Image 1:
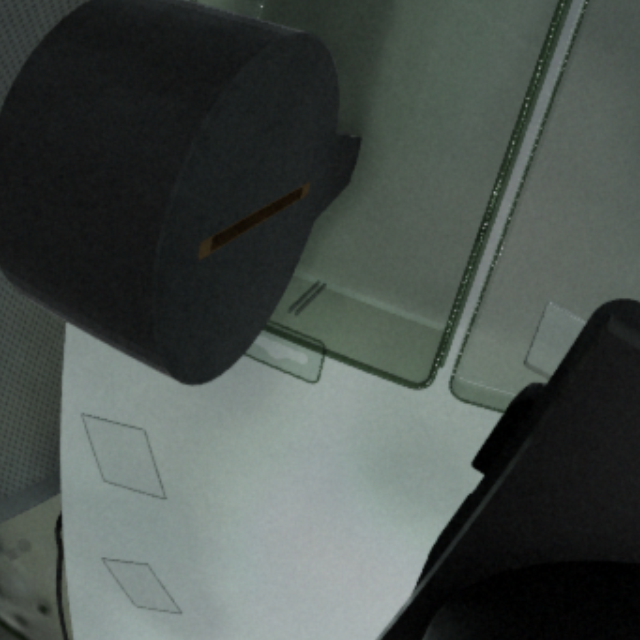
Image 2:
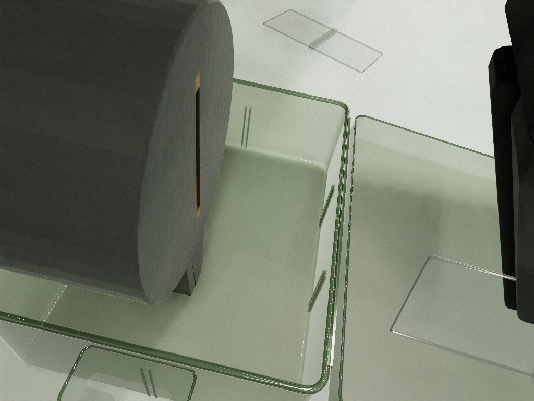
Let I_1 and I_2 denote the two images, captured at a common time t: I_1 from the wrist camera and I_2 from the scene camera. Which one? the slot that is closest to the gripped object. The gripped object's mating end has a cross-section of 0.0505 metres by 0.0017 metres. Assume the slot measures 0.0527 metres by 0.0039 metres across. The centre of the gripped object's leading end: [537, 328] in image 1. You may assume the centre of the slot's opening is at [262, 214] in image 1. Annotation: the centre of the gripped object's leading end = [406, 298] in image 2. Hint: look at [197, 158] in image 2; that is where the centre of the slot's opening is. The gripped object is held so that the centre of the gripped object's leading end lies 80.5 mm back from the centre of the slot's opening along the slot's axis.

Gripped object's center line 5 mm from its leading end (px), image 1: [551, 336]
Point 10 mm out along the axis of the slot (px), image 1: [295, 227]
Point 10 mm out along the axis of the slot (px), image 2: [227, 165]
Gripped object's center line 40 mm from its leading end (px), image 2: [530, 334]
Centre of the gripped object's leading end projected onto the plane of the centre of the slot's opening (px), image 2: [184, 245]
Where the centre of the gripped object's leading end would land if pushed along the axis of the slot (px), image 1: [293, 239]

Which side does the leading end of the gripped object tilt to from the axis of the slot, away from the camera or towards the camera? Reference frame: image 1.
Away

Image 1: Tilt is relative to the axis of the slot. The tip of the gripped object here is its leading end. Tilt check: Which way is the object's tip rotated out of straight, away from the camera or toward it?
The tip is rotated 2.5° away from the camera.

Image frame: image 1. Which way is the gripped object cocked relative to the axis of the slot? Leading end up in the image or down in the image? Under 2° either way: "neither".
Up

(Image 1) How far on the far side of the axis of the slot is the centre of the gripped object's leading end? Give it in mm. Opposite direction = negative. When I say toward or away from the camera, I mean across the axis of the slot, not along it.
32

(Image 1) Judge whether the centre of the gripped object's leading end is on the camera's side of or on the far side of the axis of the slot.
Far side
